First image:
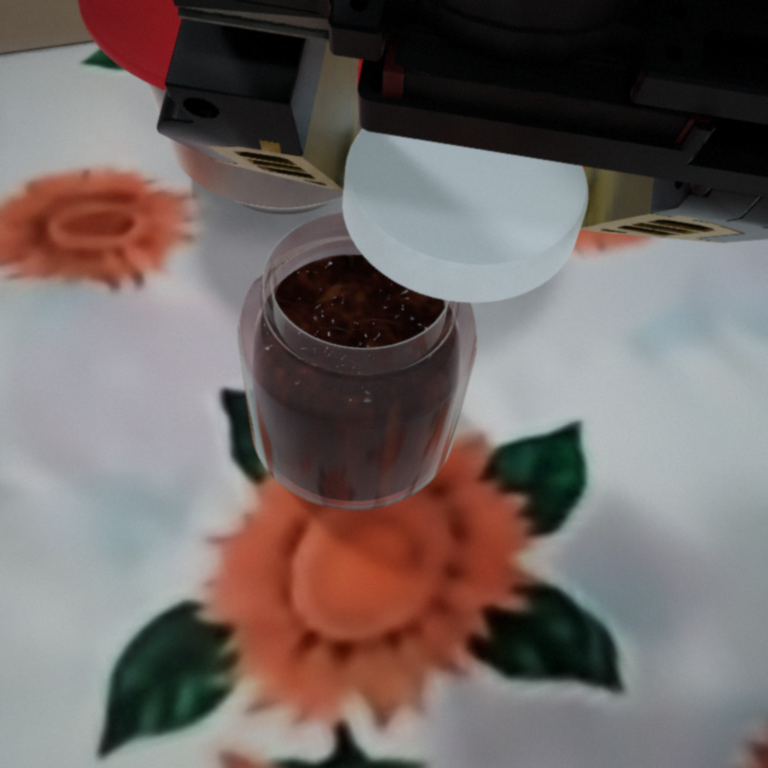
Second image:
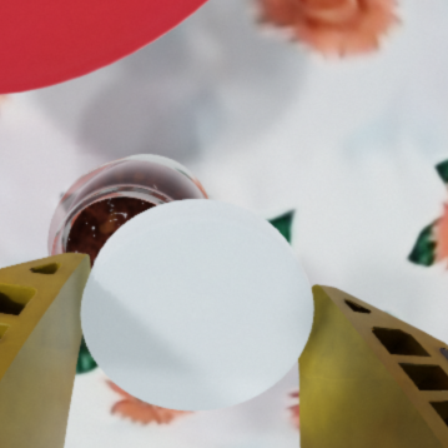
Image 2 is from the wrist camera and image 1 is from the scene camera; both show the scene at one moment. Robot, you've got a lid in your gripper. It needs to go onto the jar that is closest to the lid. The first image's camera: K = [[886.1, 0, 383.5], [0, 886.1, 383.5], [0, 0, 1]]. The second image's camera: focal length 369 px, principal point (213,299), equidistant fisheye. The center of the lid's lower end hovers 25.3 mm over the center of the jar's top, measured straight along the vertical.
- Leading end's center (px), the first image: (461,207)
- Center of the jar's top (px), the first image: (361,276)
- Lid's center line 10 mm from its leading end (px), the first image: (467,177)
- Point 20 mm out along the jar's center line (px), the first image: (364,218)
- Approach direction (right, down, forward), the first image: [-0.06, 0.60, 0.80]
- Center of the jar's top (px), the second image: (124,269)
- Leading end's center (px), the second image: (196,306)
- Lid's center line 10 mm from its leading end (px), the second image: (198,328)
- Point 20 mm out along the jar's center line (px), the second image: (113,296)
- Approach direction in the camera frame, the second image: [-0.07, -0.43, 0.90]
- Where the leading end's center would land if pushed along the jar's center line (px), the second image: (194,270)
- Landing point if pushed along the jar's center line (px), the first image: (448,281)

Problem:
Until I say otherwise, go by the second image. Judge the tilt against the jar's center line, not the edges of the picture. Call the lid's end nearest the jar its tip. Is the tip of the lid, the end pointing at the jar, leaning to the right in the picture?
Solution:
No

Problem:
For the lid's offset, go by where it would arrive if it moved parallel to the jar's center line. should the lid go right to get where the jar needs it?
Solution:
no

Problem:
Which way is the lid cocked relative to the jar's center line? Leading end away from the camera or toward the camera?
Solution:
Toward

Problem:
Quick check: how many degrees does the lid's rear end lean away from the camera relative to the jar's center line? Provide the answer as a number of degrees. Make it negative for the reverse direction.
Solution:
5

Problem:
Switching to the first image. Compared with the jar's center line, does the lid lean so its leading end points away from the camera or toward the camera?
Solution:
Away
